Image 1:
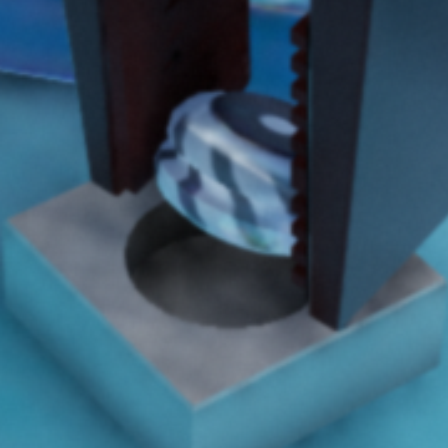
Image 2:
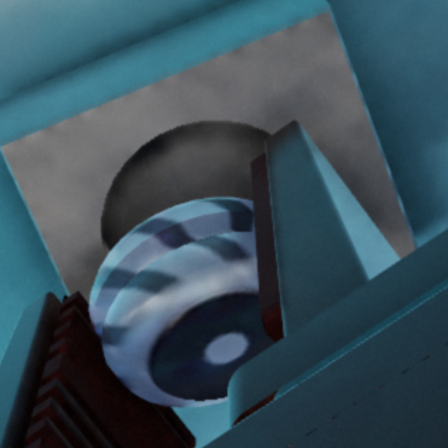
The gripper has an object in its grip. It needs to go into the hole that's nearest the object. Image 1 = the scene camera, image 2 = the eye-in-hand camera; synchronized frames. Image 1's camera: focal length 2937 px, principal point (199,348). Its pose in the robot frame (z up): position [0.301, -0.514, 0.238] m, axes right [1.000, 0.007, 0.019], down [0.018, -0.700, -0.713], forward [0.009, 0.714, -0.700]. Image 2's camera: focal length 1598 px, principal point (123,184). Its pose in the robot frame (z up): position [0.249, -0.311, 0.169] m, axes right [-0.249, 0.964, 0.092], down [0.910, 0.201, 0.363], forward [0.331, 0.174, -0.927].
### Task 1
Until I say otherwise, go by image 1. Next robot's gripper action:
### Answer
Swing the object's tail end 18° left and 18° to the near side, pivoting on its leading end. Shift the object 1 mm left and 3 mm to the far side. Then slide it straight in.
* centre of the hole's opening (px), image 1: (228,256)
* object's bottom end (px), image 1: (241,220)
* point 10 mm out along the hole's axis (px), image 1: (230,189)
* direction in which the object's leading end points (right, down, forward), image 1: [-0.33, 0.84, 0.43]
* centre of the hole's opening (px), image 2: (210,224)
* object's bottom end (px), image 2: (188,261)
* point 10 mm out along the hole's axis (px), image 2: (224,262)
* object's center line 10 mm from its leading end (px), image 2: (220,333)
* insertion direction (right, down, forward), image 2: [-0.09, -0.36, 0.93]
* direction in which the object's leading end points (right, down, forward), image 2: [-0.28, -0.67, 0.69]
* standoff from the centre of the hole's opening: 8 mm
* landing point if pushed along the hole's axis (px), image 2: (177,229)
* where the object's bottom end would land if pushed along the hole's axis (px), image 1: (239,276)
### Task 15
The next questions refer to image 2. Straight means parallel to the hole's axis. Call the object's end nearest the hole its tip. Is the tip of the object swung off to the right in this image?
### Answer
No.
